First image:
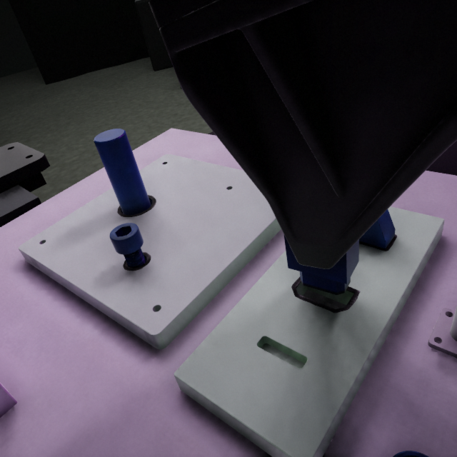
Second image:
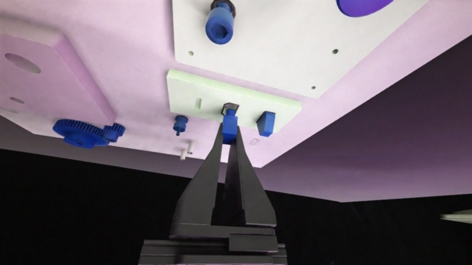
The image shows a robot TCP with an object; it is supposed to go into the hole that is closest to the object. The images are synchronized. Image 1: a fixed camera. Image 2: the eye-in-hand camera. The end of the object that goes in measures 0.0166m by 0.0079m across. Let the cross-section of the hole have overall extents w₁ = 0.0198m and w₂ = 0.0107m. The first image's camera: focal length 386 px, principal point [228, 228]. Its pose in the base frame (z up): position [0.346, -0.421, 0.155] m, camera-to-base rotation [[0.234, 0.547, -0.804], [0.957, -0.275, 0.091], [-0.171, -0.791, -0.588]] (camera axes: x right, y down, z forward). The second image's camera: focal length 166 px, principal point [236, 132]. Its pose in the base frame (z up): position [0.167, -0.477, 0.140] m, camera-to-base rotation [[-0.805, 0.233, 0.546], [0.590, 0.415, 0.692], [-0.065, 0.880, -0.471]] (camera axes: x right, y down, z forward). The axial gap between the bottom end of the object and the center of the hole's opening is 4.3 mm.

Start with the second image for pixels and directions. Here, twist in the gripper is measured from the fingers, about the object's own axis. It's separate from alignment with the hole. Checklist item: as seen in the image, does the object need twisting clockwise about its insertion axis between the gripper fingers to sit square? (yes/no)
Yes

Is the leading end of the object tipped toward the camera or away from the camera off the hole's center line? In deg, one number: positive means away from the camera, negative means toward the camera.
1

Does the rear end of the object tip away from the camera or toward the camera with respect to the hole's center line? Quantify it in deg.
toward, 1°

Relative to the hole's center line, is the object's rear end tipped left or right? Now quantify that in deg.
right, 1°
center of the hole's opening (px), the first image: [323, 291]
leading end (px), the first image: [323, 282]
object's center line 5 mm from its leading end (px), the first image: [323, 272]
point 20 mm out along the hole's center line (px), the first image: [321, 250]
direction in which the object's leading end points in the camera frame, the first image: [0.18, 0.80, 0.57]
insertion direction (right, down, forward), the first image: [0.17, 0.79, 0.59]
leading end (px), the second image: [229, 114]
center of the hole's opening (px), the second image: [229, 110]
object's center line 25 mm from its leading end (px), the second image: [227, 138]
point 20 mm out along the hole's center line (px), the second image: [227, 128]
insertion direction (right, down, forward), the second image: [0.07, -0.88, 0.47]
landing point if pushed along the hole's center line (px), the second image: [230, 110]
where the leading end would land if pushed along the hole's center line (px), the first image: [324, 291]
